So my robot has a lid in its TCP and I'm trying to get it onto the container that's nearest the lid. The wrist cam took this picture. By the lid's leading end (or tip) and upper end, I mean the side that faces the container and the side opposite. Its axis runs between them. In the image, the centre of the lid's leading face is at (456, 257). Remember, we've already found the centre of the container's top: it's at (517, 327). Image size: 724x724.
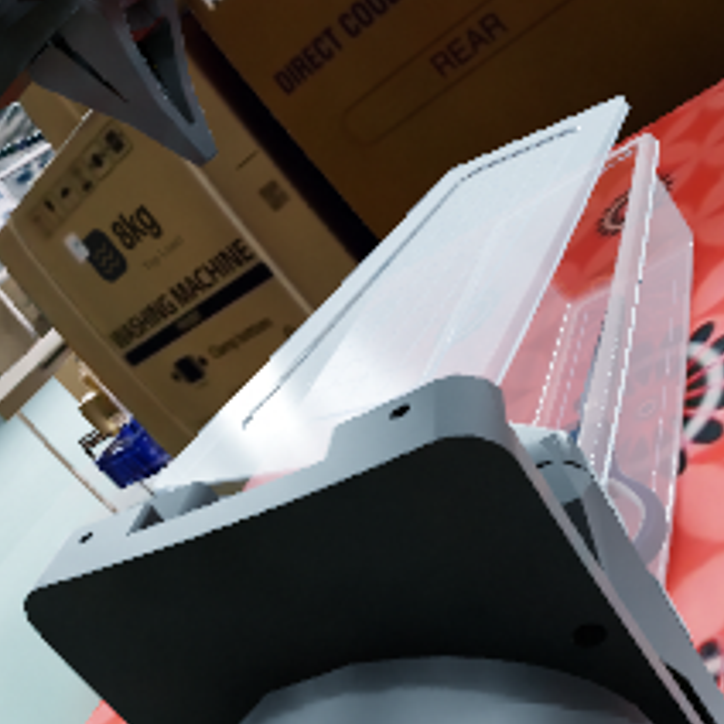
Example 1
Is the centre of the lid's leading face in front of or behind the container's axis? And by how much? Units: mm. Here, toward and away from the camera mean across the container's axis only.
Unclear from this view: probably between 3.0 mm in front and 13.0 mm behind. I'd look again from closer, or from another side.

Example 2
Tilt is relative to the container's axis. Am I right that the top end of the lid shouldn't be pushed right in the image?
Yes

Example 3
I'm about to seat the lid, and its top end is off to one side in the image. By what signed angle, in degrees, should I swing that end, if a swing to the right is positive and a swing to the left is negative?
-11°

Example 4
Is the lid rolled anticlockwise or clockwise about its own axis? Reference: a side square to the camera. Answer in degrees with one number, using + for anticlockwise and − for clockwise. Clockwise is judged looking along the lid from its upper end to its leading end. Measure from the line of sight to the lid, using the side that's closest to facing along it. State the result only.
-31

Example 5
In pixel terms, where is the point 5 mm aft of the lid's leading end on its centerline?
(450, 247)

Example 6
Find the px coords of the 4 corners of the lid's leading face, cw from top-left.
(455, 179), (630, 104), (460, 464), (155, 507)

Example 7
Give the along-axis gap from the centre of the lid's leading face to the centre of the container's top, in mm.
40.8 mm

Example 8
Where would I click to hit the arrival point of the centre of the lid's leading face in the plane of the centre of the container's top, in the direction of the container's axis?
(516, 326)
